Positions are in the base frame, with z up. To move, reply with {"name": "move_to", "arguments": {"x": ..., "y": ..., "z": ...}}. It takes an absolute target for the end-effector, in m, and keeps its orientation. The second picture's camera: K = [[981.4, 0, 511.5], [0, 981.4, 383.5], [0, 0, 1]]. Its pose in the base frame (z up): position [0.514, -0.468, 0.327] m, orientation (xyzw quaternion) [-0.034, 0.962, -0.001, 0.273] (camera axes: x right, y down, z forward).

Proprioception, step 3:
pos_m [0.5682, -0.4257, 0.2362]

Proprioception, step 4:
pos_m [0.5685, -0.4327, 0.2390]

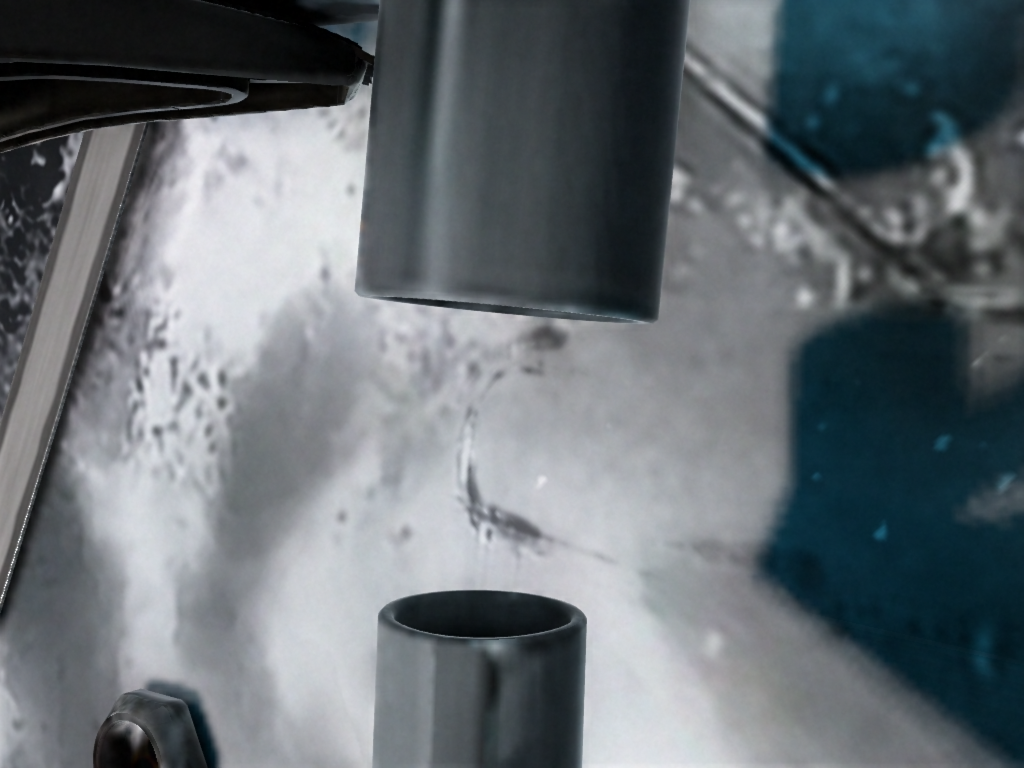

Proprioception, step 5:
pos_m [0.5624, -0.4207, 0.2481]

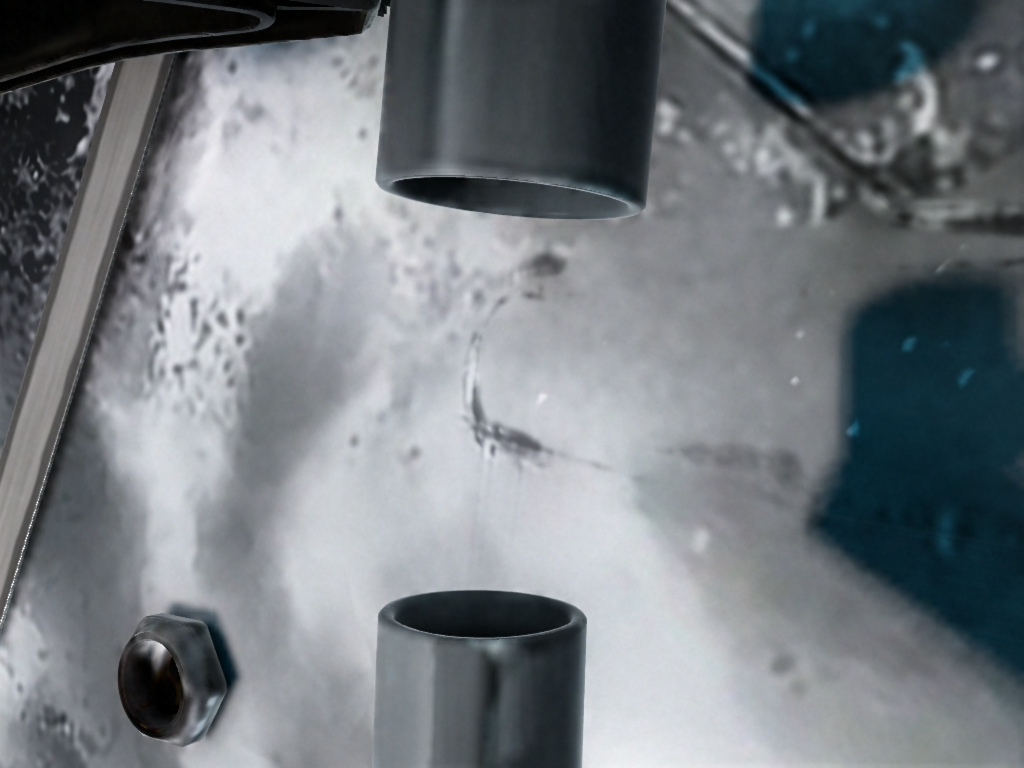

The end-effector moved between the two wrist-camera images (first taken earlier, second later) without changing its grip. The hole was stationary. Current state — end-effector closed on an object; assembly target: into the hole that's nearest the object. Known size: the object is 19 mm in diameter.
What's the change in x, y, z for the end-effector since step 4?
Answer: [-0.0061, 0.0120, 0.0091]
